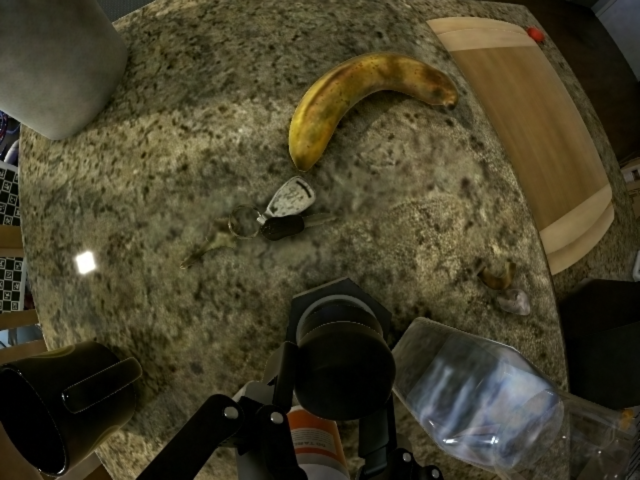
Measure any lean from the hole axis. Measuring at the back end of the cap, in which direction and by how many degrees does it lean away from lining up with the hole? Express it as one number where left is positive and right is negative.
+5°

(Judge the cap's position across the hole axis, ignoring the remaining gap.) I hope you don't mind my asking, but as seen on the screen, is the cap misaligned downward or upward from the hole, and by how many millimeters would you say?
Upward, 3.6 mm

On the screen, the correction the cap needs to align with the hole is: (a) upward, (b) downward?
(b) downward

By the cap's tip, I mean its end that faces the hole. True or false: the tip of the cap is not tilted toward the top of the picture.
False

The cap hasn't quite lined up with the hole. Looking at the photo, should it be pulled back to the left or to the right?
It should be pulled back to the right.

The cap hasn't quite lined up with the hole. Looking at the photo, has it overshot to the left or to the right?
It has overshot to the left.
